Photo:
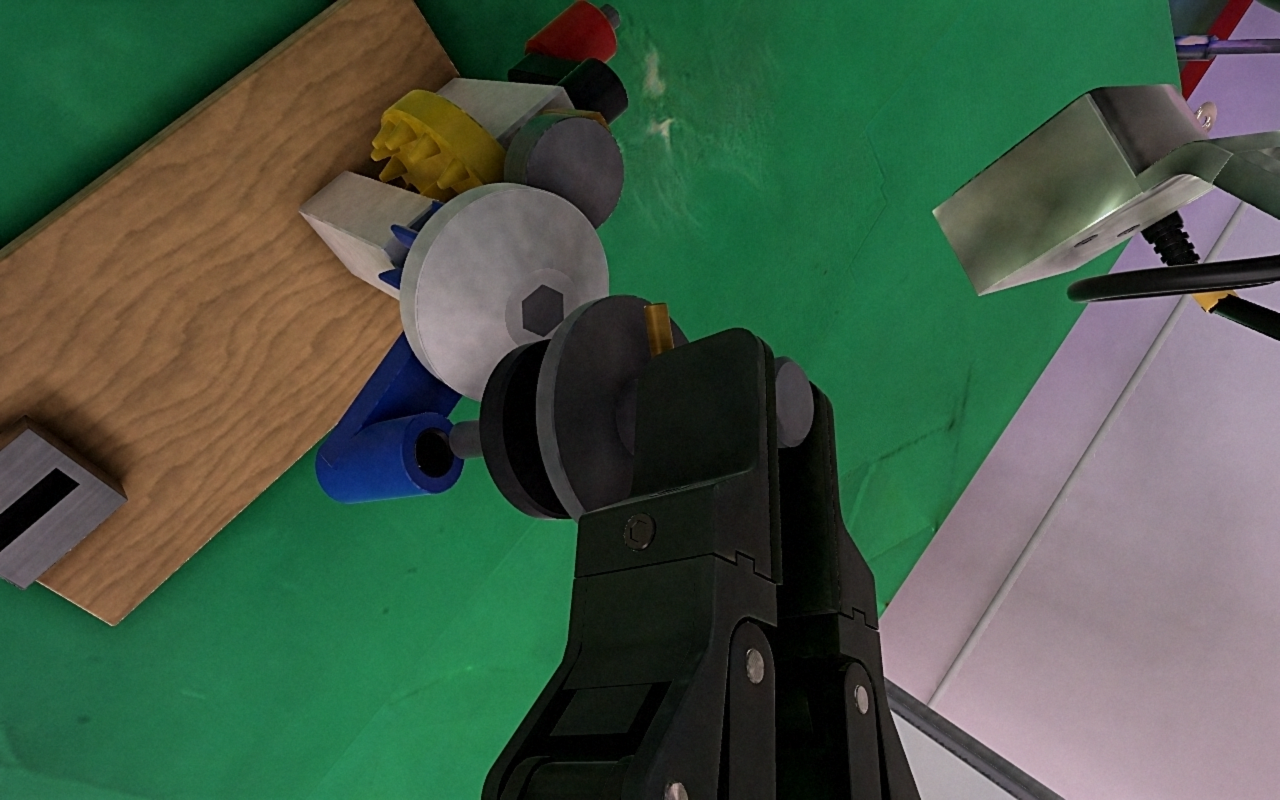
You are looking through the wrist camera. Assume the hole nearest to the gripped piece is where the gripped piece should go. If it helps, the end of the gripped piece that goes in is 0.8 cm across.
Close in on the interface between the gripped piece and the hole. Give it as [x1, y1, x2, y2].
[420, 340, 600, 520]
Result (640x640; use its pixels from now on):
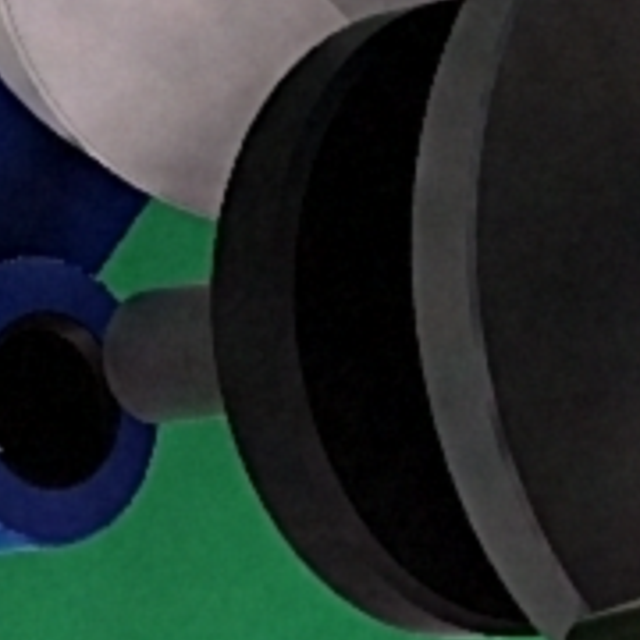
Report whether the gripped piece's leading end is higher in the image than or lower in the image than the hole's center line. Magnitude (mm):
Higher, 1.7 mm
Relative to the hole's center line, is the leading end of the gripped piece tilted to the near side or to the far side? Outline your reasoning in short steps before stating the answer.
Leading end at x=148, y=357
30 mm back along its center line: x=512, y=313
If it were straight, that would be at x=525, y=306
The difference has a component of 13.5 px to the near side
At about 12.59 px/mm, that's 13.5 / 12.59 = 1.1 mm
Its back end leans asin(1.1 / 30) = 2° that way, so its leading end points to the far side
Answer: Far side
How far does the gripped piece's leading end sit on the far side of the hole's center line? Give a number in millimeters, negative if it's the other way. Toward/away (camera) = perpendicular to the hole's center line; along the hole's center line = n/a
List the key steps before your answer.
Leading end at x=148, y=357, hole at x=50, y=399
Gap along the axis ≈ 3.1 mm
Pushed straight in, it lands at x=113, y=362
Its miss has a component of 67.2 px to the far side
Scale that way ≈ 13.3 px/mm
Offset = 67.2 / 13.3 = 5.1 mm
Answer: +5.1
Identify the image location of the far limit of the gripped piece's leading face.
x=200, y=350
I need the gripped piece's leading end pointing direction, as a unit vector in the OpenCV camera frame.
[-0.77, 0.11, 0.62]
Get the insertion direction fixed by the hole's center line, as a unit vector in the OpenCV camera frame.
[-0.79, 0.12, 0.60]
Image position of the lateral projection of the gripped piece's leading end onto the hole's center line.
x=85, y=395
